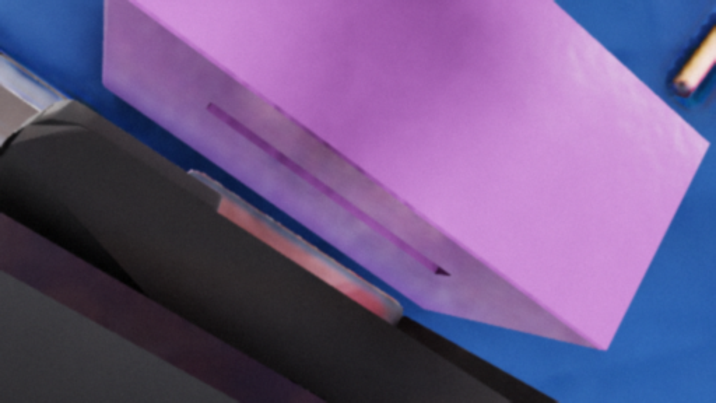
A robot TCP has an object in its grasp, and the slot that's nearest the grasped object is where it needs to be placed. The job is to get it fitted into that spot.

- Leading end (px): [303, 240]
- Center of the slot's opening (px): [332, 195]
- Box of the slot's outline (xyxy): [205, 101, 452, 276]
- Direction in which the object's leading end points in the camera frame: [0.50, -0.84, 0.22]
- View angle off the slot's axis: 77°
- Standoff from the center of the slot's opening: 10.6 mm
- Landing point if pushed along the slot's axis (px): [328, 201]

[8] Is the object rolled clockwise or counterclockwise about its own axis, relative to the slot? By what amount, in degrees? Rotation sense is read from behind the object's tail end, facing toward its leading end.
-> 2° clockwise

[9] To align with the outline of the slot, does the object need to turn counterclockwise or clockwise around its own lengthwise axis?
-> Counterclockwise

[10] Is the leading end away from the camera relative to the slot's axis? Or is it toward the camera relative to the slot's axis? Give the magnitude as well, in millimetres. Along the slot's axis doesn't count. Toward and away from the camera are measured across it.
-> 7.7 mm away
